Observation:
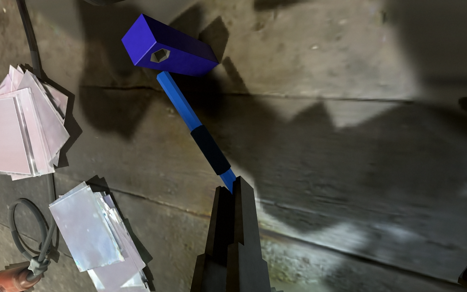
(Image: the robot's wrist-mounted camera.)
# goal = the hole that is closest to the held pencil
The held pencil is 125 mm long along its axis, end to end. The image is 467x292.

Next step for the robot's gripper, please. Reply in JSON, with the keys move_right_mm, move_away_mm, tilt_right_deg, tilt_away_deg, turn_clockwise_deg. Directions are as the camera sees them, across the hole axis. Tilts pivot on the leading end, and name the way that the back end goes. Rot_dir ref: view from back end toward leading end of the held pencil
{"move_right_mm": 4.9, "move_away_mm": 1.7, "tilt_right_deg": -6, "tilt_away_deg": -1, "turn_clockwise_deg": 0}
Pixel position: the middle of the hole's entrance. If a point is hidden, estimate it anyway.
[160, 55]
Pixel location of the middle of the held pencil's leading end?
[162, 75]
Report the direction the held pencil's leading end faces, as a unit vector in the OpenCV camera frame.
[-0.54, -0.84, -0.04]
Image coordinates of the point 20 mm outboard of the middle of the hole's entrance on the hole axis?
[173, 80]
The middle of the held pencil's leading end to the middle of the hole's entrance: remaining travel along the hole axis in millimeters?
13.9 mm
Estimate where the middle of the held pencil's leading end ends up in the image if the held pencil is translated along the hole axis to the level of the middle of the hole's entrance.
[153, 57]
